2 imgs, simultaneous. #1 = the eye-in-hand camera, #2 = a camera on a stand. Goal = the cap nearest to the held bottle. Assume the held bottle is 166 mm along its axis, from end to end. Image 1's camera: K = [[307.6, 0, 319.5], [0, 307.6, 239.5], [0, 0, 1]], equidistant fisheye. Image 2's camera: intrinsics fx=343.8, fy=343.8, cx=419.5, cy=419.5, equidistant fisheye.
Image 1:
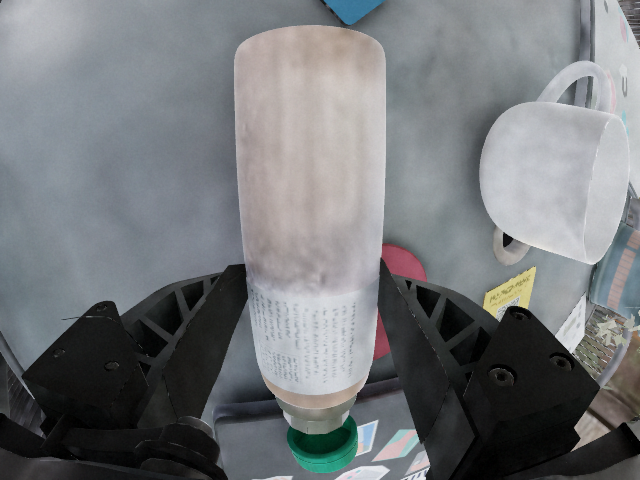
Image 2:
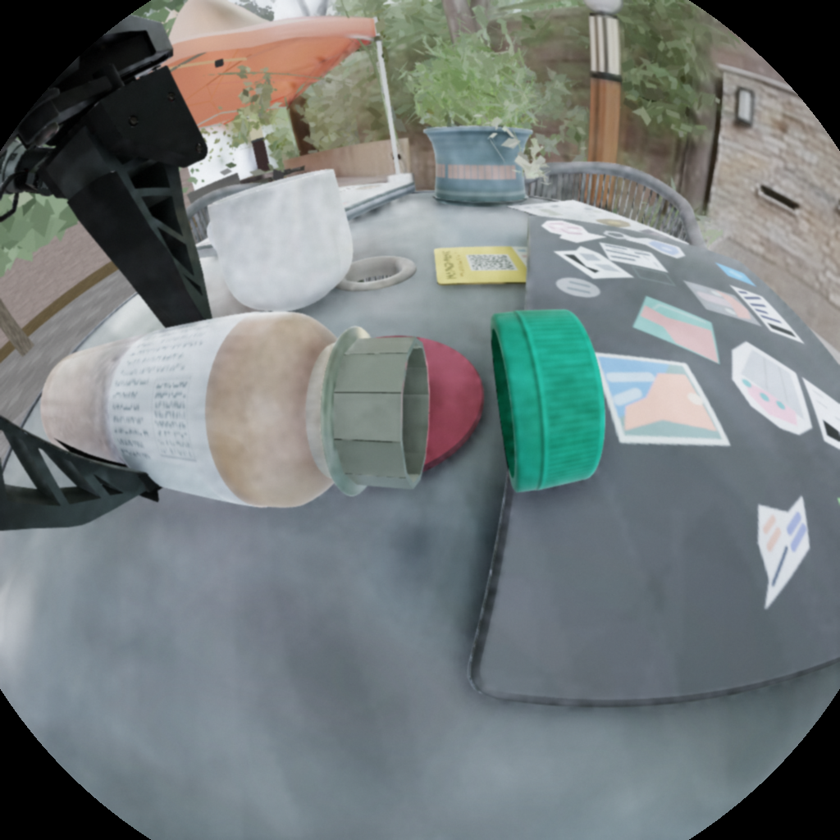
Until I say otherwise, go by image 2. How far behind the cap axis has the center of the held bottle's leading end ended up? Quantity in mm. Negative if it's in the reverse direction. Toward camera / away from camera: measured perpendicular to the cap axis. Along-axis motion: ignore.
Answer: -0.1
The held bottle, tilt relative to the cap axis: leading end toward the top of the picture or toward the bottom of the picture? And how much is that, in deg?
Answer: Down, 9°
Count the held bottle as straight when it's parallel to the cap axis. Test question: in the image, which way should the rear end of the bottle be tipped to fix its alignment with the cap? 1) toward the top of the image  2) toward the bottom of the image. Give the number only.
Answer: 2
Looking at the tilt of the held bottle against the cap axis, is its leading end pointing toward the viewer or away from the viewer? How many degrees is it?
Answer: Toward, 1°
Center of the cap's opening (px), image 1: [321, 431]
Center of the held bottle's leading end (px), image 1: [316, 409]
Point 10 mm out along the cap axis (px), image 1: [318, 420]
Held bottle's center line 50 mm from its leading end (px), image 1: [314, 336]
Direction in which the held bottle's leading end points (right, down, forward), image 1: [0.01, 0.95, 0.31]
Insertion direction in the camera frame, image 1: [0.16, 0.95, 0.25]
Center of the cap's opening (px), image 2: [503, 403]
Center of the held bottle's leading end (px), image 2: [418, 412]
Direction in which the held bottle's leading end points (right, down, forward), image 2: [0.98, 0.03, -0.18]
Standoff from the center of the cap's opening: 19.7 mm
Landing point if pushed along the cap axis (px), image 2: [503, 401]
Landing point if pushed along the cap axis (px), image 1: [321, 431]
